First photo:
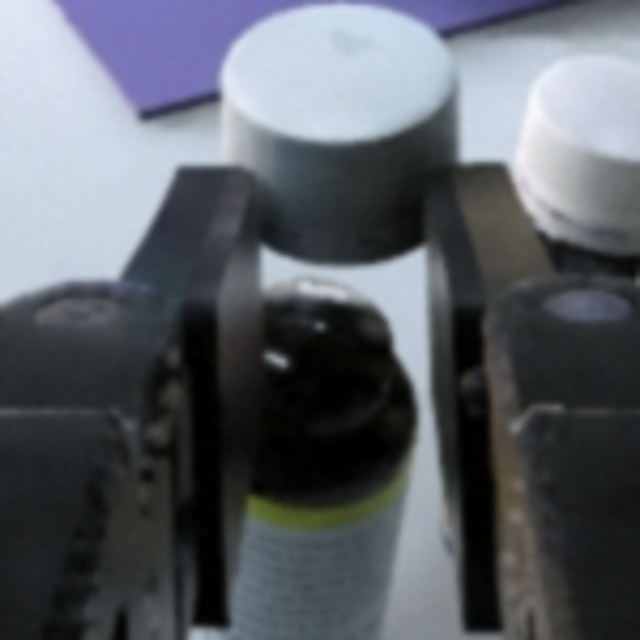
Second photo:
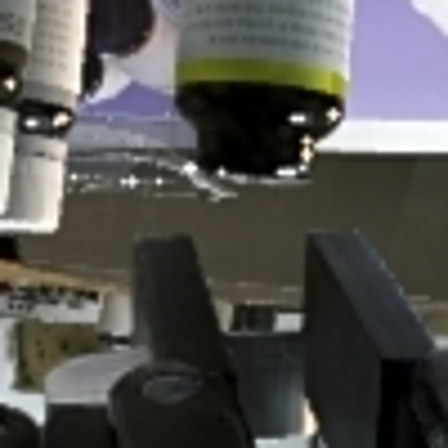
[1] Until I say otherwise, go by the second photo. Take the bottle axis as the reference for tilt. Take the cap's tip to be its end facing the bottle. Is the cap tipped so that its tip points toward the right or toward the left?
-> Its tip points toward the left.

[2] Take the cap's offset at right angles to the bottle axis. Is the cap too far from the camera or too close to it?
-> Too close to the camera, by 1.9 mm.

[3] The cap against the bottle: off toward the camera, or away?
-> toward the camera
